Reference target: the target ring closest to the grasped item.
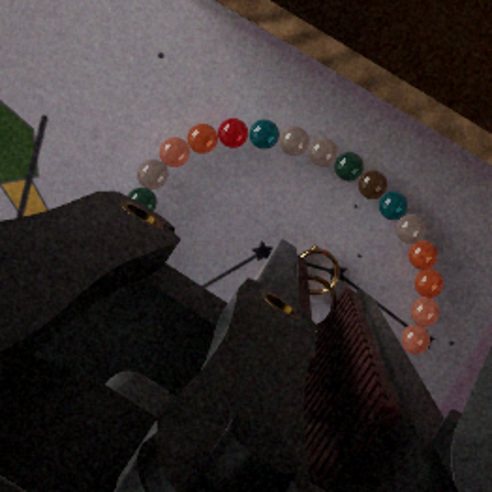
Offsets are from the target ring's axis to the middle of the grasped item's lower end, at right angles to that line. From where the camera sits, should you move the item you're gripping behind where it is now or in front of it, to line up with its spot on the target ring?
Behind
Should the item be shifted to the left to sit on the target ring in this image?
No
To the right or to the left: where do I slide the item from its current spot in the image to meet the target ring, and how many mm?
To the right, 2.6 mm
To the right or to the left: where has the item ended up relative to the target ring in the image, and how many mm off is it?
To the left, 2.6 mm
